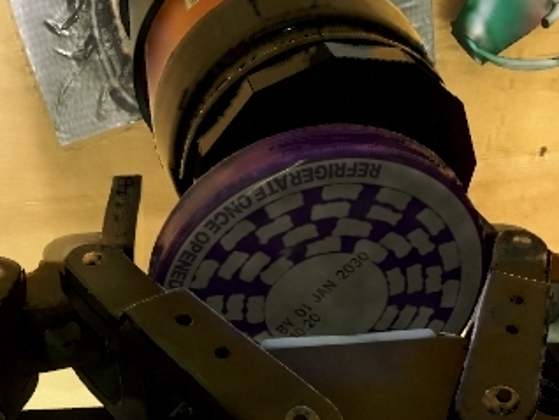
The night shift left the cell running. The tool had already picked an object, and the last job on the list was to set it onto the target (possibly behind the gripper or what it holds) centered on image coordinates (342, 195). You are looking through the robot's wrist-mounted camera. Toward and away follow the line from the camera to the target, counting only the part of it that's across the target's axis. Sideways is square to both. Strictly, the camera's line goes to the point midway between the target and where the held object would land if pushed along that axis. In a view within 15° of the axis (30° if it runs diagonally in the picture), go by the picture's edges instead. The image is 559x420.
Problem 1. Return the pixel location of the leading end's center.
(318, 279)
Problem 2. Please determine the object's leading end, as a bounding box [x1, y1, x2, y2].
[148, 123, 473, 395]
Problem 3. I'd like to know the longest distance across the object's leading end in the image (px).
334
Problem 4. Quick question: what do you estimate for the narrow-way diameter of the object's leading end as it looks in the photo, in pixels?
261
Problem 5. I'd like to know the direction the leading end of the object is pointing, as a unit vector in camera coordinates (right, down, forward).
[-0.02, -0.39, 0.92]
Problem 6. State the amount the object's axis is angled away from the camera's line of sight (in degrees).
39
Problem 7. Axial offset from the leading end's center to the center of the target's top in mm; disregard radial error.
9.0 mm
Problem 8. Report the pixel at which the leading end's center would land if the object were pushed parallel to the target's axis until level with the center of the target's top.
(307, 250)
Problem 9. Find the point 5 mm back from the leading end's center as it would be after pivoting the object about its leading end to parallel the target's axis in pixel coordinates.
(324, 296)
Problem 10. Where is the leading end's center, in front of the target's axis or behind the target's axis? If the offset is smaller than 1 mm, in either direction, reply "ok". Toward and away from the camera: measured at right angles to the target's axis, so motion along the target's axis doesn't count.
behind
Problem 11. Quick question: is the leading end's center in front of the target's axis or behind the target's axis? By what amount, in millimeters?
9.6 mm behind
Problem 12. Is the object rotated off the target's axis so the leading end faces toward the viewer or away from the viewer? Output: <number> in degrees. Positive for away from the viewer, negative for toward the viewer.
6
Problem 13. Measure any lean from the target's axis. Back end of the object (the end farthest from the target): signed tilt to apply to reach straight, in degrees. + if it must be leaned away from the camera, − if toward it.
6°
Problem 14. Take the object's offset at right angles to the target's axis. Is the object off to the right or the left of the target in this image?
The left
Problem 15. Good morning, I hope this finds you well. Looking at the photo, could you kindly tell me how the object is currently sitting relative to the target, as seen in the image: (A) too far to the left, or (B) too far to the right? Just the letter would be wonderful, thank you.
A
